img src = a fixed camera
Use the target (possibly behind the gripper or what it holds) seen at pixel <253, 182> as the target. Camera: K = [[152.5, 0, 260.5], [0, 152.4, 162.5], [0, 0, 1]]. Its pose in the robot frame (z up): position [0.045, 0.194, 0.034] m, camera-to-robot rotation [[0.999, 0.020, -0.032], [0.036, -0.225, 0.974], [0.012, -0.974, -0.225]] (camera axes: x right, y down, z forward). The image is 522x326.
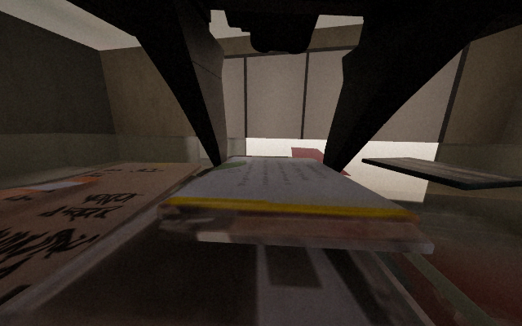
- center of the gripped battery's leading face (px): (275, 179)
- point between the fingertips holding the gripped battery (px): (270, 172)
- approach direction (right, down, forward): [-0.01, 0.97, 0.23]
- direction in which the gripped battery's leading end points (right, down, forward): [-0.02, 0.98, 0.19]
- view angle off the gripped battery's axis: 73.1 degrees
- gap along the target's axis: 3.2 mm
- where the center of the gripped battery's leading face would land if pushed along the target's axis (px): (275, 186)
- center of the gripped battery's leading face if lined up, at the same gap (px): (253, 176)
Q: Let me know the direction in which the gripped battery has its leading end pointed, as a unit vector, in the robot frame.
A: [-0.01, -0.04, -1.00]
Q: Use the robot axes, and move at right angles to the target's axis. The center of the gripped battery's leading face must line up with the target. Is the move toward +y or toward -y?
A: +y
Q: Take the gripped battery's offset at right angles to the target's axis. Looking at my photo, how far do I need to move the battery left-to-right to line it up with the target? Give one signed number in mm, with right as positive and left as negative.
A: -11.0 mm
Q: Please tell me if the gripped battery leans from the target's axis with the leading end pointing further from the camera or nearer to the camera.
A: nearer
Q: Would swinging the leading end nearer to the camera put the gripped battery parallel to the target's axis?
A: no
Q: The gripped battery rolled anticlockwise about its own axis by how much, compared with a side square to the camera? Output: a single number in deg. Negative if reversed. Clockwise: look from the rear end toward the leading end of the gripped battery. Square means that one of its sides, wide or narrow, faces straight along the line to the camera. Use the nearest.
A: 3.2
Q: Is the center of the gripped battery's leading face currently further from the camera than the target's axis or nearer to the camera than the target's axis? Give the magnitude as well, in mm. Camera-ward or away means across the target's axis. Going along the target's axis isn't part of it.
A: nearer, 4.6 mm
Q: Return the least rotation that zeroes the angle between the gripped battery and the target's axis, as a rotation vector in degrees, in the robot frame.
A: [2, 0, 0]
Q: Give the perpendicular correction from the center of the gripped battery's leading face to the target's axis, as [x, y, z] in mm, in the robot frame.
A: [-11.0, 4.5, 0.0]
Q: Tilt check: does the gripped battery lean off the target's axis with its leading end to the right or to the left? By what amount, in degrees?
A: left, 0.5 degrees
